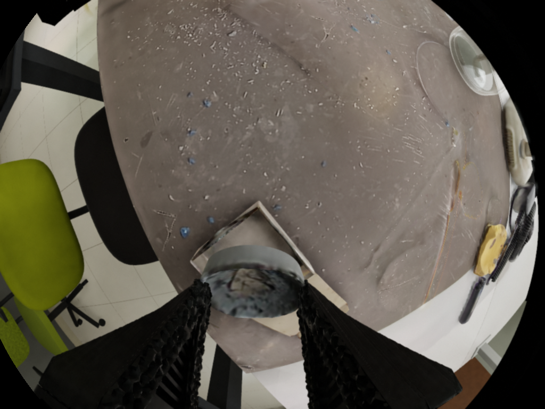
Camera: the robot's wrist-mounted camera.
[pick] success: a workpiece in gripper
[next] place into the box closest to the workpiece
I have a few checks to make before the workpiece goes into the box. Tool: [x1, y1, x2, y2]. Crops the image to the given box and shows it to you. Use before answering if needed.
[160, 140, 370, 350]
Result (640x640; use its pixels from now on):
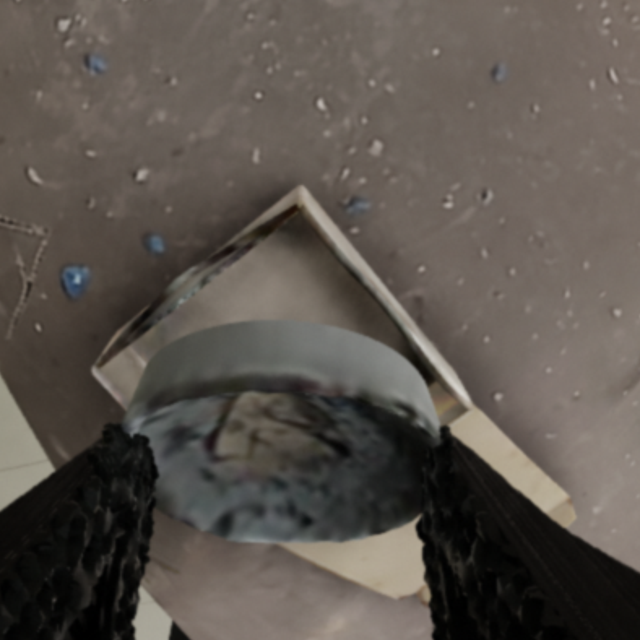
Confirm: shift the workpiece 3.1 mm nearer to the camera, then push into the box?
Not yet. That move goes the wrong way. Swing the workpiece's back end 22 deg nearer to the camera, pivoting on its leading end. Move the workpiece 3.1 mm further from the camera. Then push it straight in.
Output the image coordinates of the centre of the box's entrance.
[283, 398]
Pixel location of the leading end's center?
[282, 416]
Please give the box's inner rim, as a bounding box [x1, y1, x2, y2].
[94, 210, 470, 537]
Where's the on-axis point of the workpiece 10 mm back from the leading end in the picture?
[281, 467]
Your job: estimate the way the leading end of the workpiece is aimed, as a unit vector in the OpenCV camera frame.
[-0.04, -0.57, 0.82]
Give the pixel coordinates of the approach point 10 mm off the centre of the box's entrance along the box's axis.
[282, 427]
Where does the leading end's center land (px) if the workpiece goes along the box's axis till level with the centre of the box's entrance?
[284, 383]
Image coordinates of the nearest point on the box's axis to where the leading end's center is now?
[282, 431]
